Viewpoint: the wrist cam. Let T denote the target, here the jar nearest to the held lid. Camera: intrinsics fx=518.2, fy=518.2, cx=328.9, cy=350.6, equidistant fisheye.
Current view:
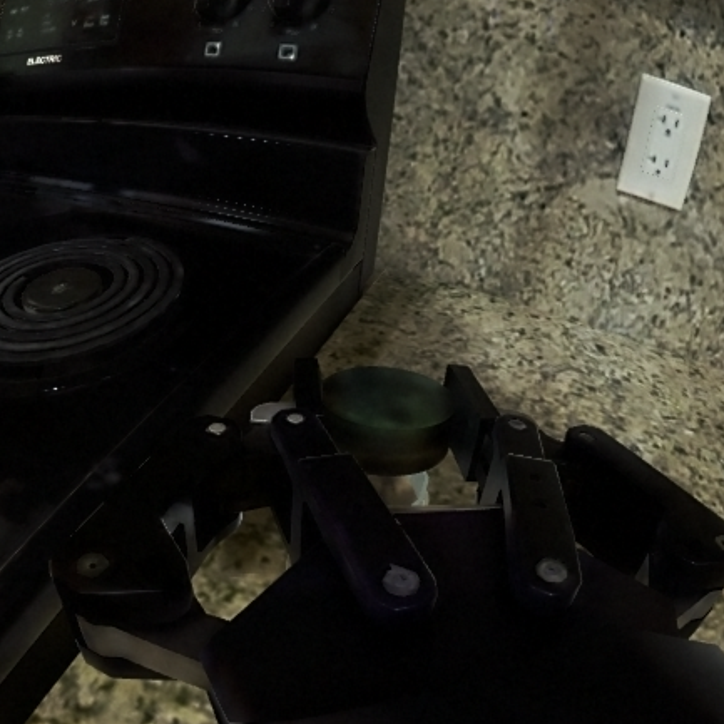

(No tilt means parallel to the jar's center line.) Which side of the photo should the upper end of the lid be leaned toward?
The right.

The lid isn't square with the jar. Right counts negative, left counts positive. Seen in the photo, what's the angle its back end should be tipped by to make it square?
-3°

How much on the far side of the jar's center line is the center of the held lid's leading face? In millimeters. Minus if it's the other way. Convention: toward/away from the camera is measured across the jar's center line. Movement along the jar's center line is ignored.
0.2

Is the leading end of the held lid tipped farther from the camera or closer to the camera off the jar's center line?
Closer

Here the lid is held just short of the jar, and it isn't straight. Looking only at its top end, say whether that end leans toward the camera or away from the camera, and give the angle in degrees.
Away from the camera, 15°

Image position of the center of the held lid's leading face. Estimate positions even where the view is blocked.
(380, 437)

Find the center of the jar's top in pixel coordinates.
(373, 474)

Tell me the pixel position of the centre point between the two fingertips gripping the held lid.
(378, 388)

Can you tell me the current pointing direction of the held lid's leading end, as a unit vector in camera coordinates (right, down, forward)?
[-0.07, 0.94, 0.35]

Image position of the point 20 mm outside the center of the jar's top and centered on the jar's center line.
(381, 433)

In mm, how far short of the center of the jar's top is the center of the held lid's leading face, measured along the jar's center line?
17.8 mm

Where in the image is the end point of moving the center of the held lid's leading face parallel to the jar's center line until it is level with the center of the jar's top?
(373, 473)
